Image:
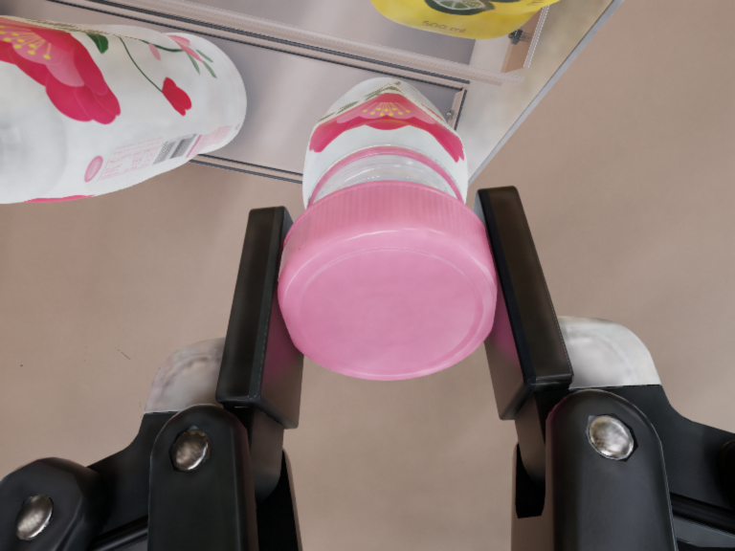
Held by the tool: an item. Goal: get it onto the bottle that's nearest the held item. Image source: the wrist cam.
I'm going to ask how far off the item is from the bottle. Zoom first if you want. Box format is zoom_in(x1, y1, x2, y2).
zoom_in(230, 100, 540, 410)
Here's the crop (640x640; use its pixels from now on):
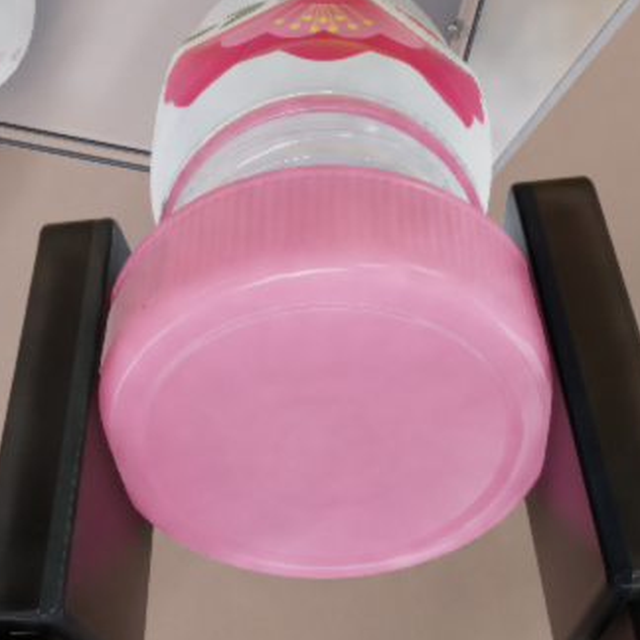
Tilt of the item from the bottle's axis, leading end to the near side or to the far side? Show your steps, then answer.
If it were straight, the item would be seen about 26° from end-on
It's seen about 42° from end-on
Its tail end leans 42 - 26 = 16° to the far side, so its leading end points to the near side
Answer: near side
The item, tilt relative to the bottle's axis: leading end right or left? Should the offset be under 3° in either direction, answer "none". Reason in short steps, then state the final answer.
Leading end at [322, 359]
10 mm back along its center line: [325, 436]
If it were straight, that would be at [324, 412]
The difference has a component of 1.0 px right
At about 11.78 px/mm, that's 1.0 / 11.78 = 0.1 mm
Its tail end leans asin(0.1 / 10) = 1° that way, so its leading end points left
Answer: none
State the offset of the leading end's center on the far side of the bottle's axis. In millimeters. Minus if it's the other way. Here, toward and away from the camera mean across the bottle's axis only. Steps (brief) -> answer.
Leading end at [322, 359], bottle at [322, 310]
Gap along the axis ≈ 12.6 mm
Pushed straight on, it lands at [321, 307]
Its miss has a component of 3.2 px to the near side
Scale that way ≈ 8.51 px/mm
Offset = 3.2 / 8.51 = 0.4 mm
Answer: -0.4
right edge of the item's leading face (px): [541, 351]
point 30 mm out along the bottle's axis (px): [327, 464]
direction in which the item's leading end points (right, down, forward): [0.01, -0.67, 0.75]
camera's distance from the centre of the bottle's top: 9.1 cm
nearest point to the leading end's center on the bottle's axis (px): [324, 362]
